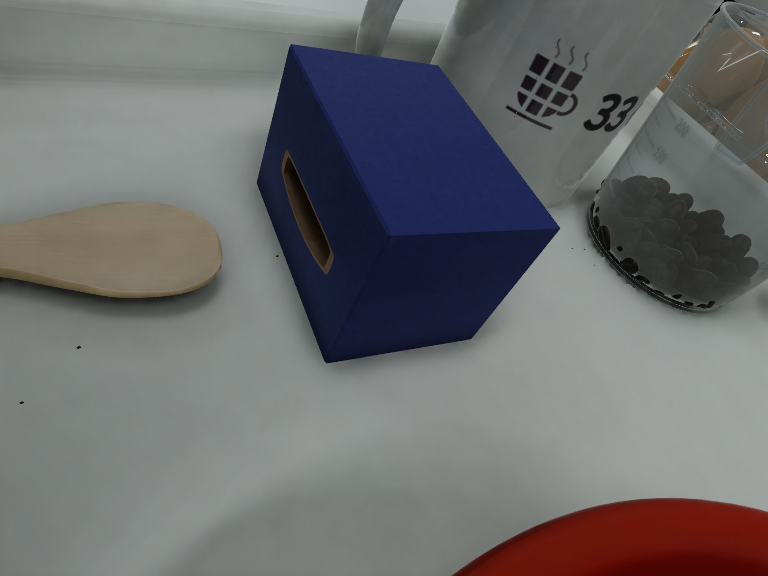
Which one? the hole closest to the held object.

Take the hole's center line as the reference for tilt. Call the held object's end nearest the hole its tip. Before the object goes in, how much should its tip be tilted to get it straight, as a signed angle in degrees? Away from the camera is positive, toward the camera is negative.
+5°
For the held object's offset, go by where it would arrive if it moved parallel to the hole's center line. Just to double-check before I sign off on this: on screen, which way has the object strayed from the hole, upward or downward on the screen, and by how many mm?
Downward, 8 mm
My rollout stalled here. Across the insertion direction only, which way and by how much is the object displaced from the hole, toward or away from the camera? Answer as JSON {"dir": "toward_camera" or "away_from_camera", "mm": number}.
{"dir": "away_from_camera", "mm": 8}
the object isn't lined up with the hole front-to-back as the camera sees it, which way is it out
back, away from the camera
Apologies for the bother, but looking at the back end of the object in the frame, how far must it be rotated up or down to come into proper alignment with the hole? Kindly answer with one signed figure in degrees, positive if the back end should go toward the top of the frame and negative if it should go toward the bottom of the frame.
-2°
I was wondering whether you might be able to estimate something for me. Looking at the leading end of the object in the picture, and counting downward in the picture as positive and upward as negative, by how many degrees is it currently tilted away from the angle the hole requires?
+2°
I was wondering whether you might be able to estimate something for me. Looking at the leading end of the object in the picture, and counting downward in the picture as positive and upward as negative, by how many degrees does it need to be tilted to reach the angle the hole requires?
-2°
